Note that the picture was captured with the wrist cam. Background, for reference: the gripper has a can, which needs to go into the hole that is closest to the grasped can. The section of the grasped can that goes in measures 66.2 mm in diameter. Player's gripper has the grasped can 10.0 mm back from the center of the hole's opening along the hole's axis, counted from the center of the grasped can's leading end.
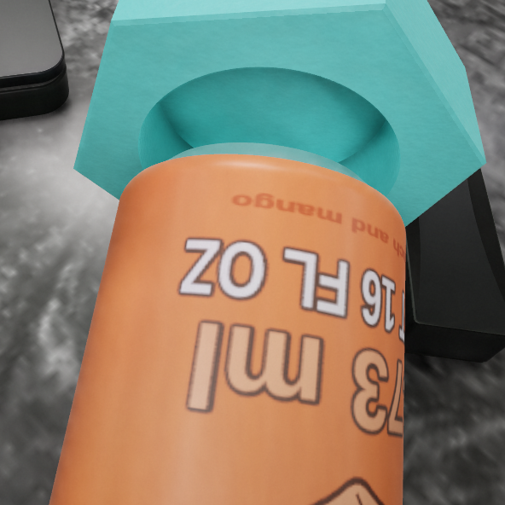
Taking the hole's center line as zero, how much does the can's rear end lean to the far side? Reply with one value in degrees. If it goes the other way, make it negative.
14

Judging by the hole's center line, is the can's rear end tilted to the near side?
No

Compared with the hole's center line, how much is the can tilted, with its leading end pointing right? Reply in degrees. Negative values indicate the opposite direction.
2

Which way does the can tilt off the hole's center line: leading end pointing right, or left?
Right

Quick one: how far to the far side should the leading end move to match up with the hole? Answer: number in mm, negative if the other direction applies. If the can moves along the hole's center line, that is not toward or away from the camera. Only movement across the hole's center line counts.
4
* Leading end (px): (264, 190)
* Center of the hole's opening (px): (266, 167)
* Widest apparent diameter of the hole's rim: 263 px
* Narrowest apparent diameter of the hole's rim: 168 px
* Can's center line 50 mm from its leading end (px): (237, 410)
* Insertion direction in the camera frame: [0.10, -0.79, 0.60]
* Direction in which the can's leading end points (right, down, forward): [0.13, -0.91, 0.39]
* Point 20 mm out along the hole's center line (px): (260, 232)
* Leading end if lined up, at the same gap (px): (263, 198)
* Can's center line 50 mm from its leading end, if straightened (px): (245, 401)
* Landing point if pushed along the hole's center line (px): (267, 159)
